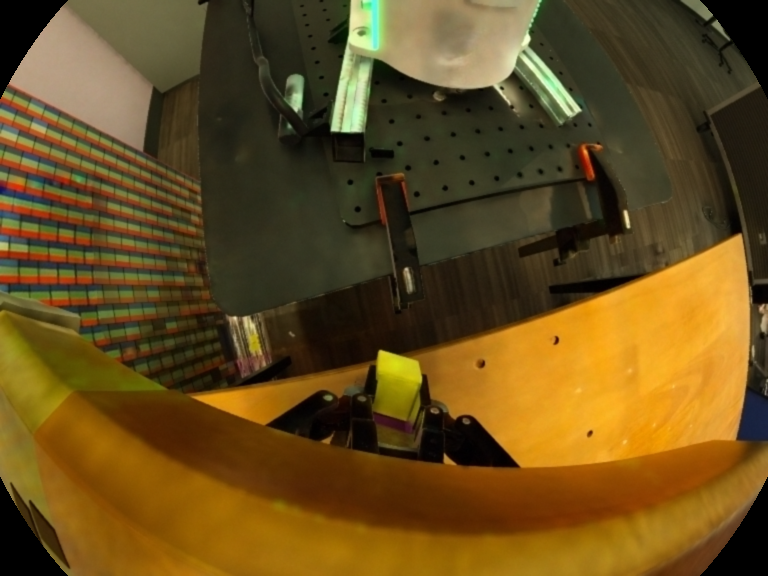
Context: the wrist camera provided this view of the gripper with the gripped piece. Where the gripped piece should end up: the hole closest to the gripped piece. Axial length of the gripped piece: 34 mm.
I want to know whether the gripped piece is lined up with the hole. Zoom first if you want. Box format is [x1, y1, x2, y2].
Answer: [330, 350, 440, 460]
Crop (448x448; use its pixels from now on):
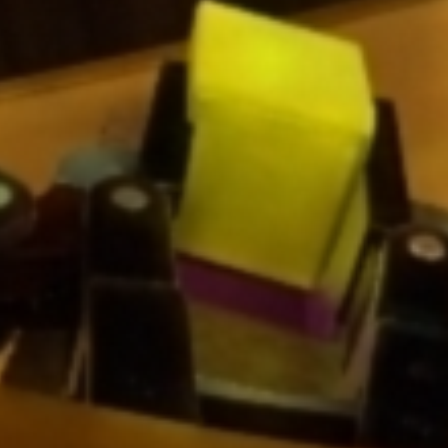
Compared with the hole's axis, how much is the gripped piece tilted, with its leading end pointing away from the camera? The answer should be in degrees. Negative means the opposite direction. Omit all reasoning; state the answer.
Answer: 0
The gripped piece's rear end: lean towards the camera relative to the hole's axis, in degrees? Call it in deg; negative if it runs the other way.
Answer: 0
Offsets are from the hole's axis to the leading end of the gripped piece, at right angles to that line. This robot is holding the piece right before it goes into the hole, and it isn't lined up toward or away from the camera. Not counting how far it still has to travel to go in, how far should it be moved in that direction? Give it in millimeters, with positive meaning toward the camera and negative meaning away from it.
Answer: +4 mm
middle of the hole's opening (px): (248, 257)
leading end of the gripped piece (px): (238, 218)
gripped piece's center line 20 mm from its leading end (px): (262, 133)
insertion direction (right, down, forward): [-0.19, 0.93, 0.32]
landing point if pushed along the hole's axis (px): (232, 239)
